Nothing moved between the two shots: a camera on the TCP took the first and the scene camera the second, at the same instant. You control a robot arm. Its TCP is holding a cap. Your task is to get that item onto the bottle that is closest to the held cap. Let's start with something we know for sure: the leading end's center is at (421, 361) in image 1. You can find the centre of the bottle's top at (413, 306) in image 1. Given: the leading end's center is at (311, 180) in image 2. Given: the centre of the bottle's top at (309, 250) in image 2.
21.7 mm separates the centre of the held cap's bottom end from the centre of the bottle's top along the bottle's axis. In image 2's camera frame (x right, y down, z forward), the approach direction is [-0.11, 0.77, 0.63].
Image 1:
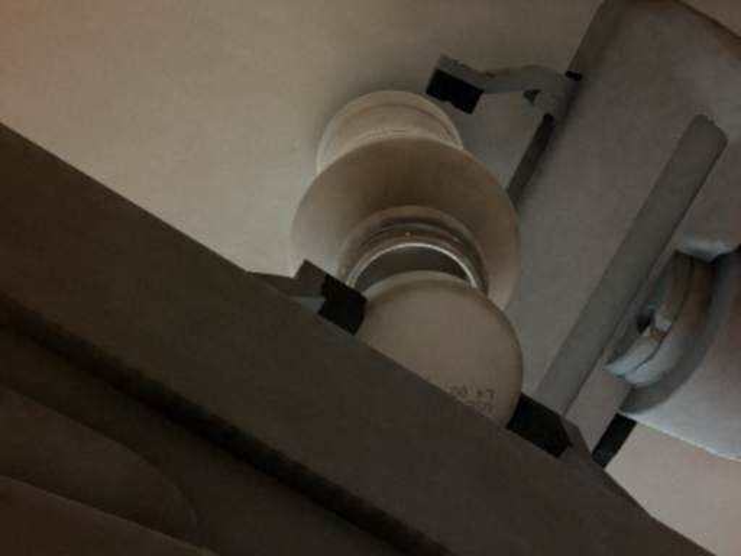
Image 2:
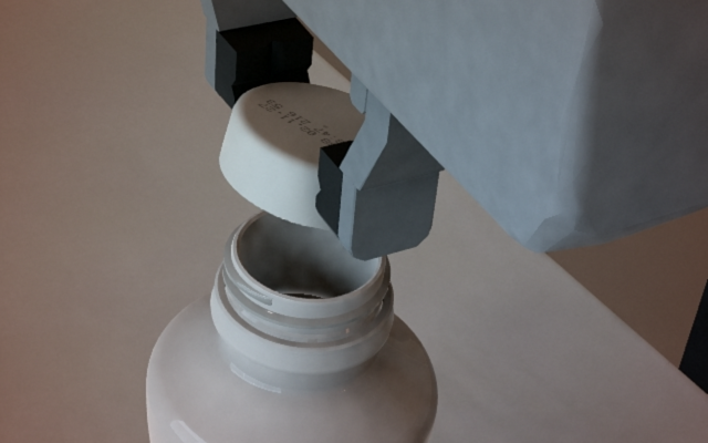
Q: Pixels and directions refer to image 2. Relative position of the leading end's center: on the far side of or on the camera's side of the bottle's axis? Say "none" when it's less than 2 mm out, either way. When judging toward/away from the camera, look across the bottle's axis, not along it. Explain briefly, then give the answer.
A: Image 2: leading end at (311, 180), bottle at (309, 250)
Image 1: leading end at (421, 361), bottle at (413, 306)
Let g be the gap along the axis, d the offset away from image 2's camera, and s the offset to the right in image 2
s ≈ -1.3 mm
In image 2 it looks 14.1 mm out along the axis: 0.76 g + 0.65 d = 14.1
In image 1 it looks 11.7 mm out along the axis: 0.37 g - 0.89 d - 0.27 s = 11.7
Solving: g = 21.7 mm, d = -3.7 mm
Answer: camera's side
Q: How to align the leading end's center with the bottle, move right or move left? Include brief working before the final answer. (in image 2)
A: Leading end at (311, 180), bottle at (309, 250)
Gap along the axis ≈ 21.7 mm
Pushed straight on, it lands at (302, 260)
Its miss has a component of 5.9 px left
Scale that way ≈ 4.7 px/mm
Offset = 5.9 / 4.7 = 1.3 mm
Answer: right
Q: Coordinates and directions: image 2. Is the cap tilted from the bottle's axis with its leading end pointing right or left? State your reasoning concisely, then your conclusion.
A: Leading end at (311, 180)
10 mm back along its center line: (323, 138)
If it were straight, that would be at (316, 141)
The difference has a component of 7.3 px right
At about 4.99 px/mm, that's 7.3 / 4.99 = 1.5 mm
Its rear end leans asin(1.5 / 10) = 9° that way, so its leading end points left
Answer: left
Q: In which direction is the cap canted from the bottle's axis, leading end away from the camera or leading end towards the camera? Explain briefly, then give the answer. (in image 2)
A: If it were straight, the cap would be seen about 52° from end-on
It's seen about 62° from end-on
Its rear end leans 62 - 52 = 10° away from the camera, so its leading end points towards the camera
Answer: towards
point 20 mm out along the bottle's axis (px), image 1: (418, 341)
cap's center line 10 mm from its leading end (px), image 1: (428, 372)
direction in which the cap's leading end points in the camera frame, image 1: [-0.06, -0.13, 0.99]
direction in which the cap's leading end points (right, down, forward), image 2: [-0.26, 0.83, 0.49]
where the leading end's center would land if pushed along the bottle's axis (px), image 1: (415, 321)
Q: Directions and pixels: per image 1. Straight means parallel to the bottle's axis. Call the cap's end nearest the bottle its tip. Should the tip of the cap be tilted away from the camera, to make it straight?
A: No
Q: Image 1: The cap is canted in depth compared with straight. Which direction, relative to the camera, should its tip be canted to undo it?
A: Toward the camera
